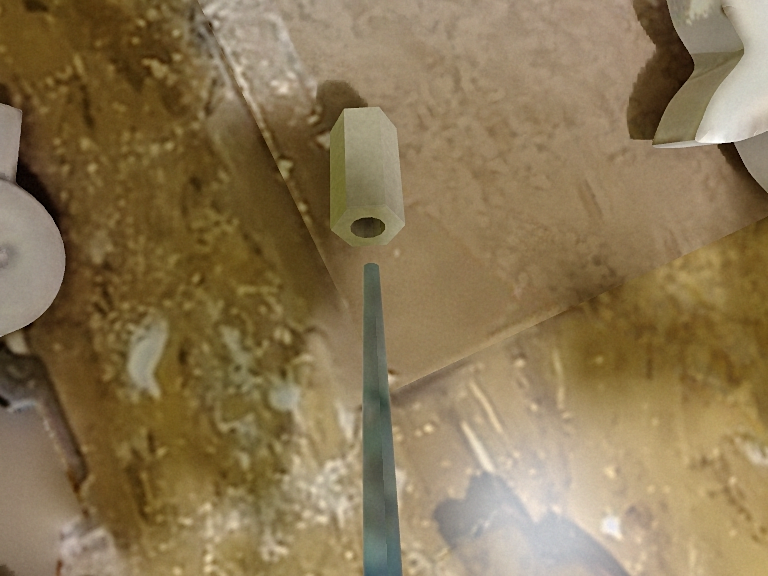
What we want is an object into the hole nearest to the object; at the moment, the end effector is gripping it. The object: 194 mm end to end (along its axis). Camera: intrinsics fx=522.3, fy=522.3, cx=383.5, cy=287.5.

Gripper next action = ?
Tilt the object's rear end 2.1° further from the camera, pivoting on its leading end. Move the object 2.0 mm further from the camera. Then guide it straight in.

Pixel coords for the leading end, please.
[371, 267]

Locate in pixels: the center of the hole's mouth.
[367, 227]

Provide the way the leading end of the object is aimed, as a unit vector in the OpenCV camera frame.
[-0.05, -0.85, 0.52]

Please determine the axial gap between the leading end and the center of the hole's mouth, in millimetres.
11.9 mm

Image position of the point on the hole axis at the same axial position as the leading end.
[369, 272]

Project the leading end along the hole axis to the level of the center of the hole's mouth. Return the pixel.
[368, 222]

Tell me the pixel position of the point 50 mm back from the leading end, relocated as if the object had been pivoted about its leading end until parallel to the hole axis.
[383, 519]
